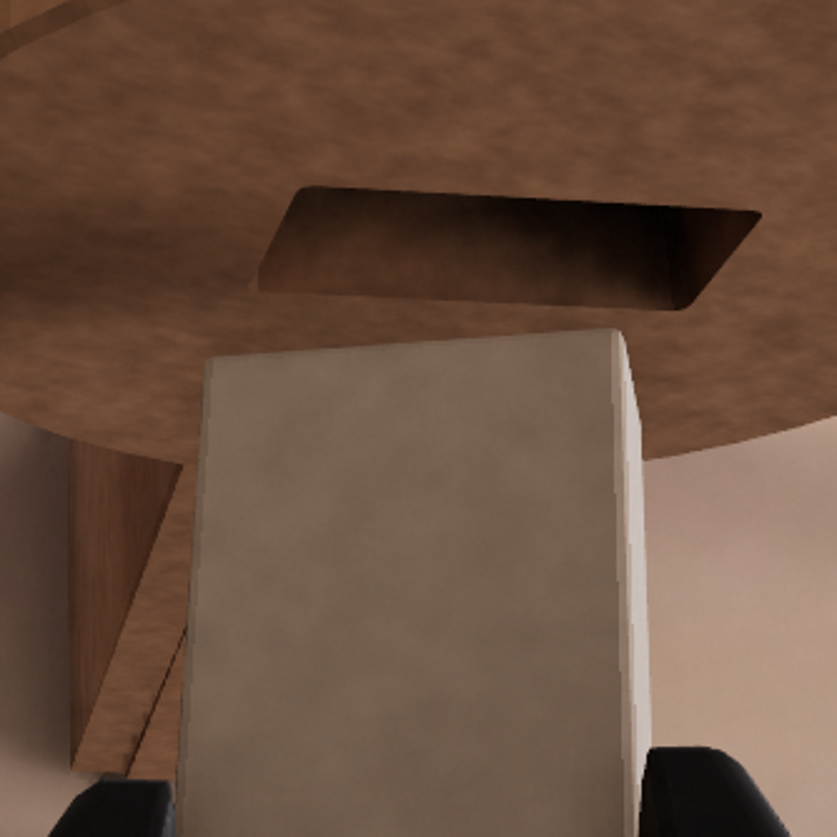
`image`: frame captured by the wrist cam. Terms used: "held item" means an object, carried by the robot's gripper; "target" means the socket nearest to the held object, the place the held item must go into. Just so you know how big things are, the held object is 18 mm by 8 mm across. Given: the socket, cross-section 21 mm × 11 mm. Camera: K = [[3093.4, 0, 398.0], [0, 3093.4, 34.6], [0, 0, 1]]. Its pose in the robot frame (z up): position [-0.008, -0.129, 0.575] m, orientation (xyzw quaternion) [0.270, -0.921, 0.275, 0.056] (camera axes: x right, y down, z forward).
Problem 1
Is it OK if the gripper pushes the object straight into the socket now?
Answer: No. Swing the object's back end 4 degrees right and 10 degrees farther from the camera, pivoting on its leading end. Roll it 23 degrees clockwise, as seen from its back end. Move the object 3.9 mm right. Then guide it straight in.
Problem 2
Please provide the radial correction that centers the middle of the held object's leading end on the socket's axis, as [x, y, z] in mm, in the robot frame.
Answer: [-3.2, -2.1, 0.7]
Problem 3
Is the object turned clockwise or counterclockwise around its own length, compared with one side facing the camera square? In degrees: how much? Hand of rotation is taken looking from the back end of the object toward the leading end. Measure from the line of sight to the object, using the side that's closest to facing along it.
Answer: 9 degrees counterclockwise
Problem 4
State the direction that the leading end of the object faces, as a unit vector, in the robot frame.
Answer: [0.43, -0.89, -0.14]
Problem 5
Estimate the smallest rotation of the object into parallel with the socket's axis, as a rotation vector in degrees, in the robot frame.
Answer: [-7, -4, 7]
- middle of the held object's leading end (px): (424, 387)
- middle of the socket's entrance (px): (502, 251)
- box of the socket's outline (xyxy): [246, 185, 766, 311]
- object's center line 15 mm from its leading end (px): (419, 705)
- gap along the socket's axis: 6.4 mm
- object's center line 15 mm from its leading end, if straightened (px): (448, 728)
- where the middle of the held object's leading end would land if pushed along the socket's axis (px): (415, 253)
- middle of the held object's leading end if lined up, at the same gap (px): (514, 385)
